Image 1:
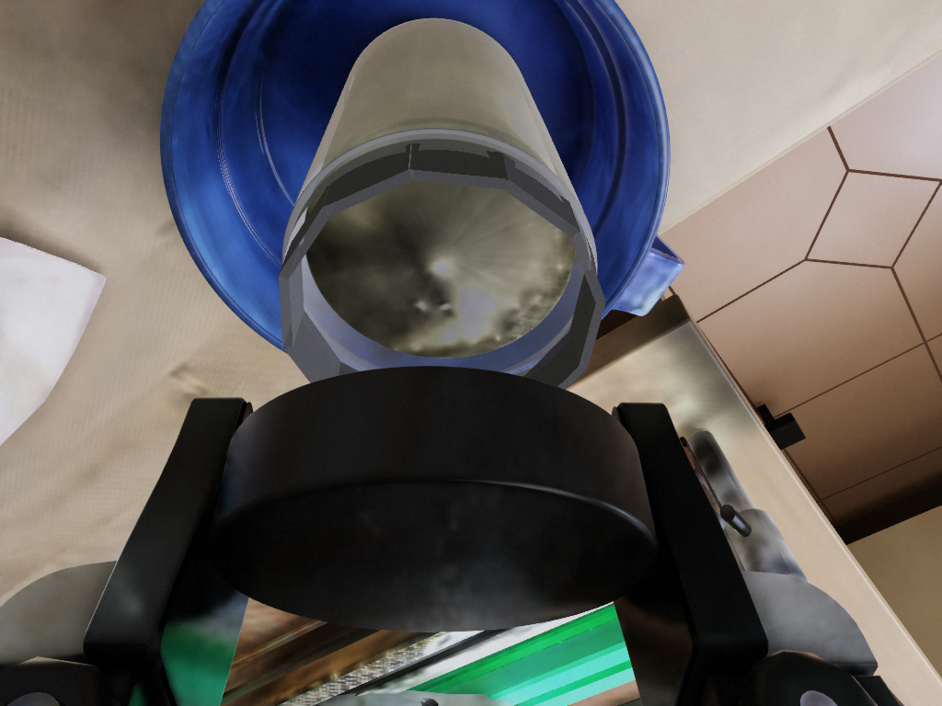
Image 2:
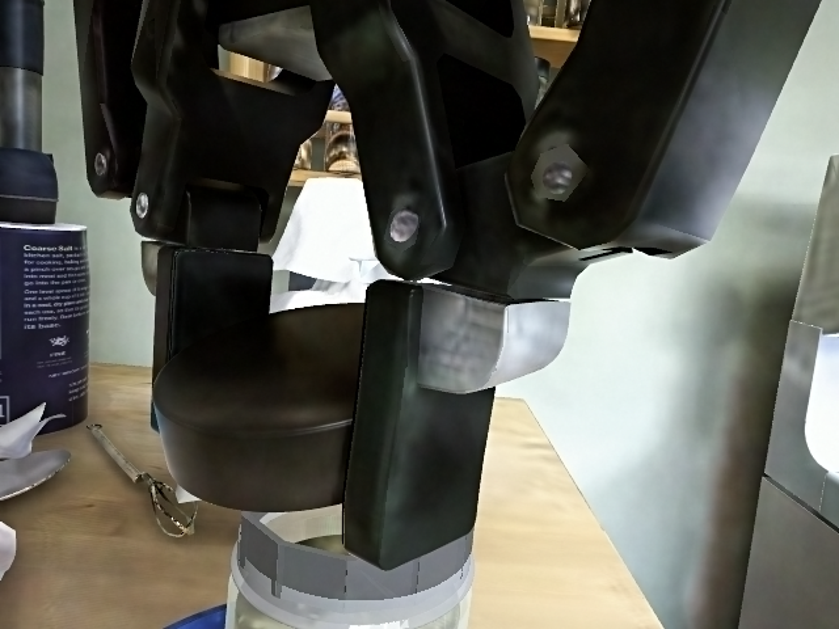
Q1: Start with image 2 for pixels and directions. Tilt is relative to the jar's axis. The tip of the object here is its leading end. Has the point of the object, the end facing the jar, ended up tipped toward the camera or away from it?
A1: Away from it
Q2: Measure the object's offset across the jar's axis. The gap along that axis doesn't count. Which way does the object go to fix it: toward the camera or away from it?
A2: Away from the camera, 7.9 mm.
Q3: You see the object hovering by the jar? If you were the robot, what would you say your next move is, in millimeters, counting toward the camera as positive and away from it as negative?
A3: -7.9 mm
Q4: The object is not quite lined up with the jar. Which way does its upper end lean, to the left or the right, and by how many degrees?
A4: To the left, 10°
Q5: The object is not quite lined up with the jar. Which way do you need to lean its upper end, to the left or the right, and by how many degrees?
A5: To the right, 10°
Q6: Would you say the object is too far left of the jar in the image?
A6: Yes
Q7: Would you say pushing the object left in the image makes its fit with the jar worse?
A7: Yes
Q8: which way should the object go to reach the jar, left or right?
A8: right
